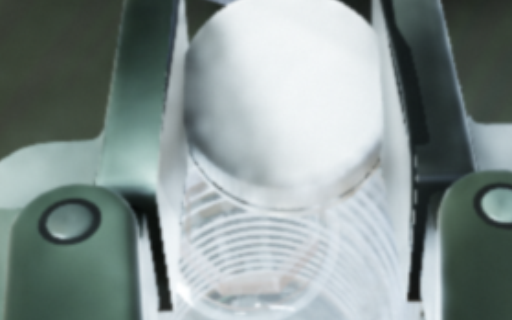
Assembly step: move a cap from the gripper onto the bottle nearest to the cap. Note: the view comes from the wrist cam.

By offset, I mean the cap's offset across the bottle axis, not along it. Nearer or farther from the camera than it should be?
farther
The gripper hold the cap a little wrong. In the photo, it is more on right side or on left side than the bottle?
Right side
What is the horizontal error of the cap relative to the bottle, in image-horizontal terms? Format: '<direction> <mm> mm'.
right 6.4 mm
